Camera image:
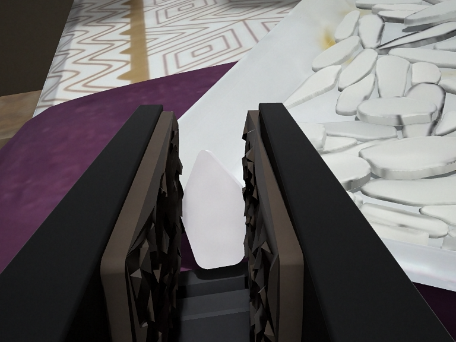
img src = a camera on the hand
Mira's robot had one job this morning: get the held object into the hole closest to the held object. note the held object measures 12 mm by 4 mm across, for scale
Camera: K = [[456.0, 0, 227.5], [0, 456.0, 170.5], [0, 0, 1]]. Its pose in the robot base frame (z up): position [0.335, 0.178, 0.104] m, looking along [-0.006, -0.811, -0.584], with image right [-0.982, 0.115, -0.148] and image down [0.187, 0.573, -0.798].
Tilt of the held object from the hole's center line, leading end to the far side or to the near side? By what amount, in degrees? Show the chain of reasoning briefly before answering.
If it were straight, the held object would be seen about 72° from end-on
It's seen about 79° from end-on
Its tail end leans 79 - 72 = 7° to the far side, so its leading end points to the near side
Answer: near side, 7°

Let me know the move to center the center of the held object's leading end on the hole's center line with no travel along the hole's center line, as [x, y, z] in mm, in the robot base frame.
[3.0, 3.2, 1.9]

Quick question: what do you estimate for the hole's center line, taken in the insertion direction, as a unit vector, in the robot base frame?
[0.03, 0.49, -0.87]

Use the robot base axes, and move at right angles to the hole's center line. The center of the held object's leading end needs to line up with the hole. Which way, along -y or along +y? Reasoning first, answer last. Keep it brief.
Move right ≈ -3.2 mm, along [-1.00, -0.03, -0.05]
Move to the far side ≈ -3.5 mm, along [0.05, -0.87, -0.48]
y: -3.2 × -0.03 + -3.5 × -0.87 = 3.1 mm
Answer: +y

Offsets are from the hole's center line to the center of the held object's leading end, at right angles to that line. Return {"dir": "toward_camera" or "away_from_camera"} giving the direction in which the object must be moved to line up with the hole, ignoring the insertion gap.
{"dir": "toward_camera"}

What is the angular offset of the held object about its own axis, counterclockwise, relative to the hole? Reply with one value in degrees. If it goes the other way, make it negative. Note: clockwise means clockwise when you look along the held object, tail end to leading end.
-8

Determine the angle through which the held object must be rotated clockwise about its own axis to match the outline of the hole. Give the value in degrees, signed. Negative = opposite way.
-8

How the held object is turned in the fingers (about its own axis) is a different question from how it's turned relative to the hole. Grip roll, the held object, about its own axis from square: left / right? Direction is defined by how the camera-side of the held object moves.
left

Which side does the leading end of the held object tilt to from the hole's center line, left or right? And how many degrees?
left, 1°

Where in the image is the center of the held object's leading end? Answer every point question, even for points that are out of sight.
(222, 265)

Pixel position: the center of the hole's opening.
(208, 288)

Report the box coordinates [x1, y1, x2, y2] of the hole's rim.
[166, 276, 248, 300]

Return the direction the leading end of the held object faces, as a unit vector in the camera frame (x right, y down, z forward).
[0.14, 0.99, 0.00]

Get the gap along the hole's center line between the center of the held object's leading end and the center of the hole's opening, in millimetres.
2.5 mm

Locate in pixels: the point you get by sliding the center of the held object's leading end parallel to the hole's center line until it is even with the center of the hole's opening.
(224, 278)
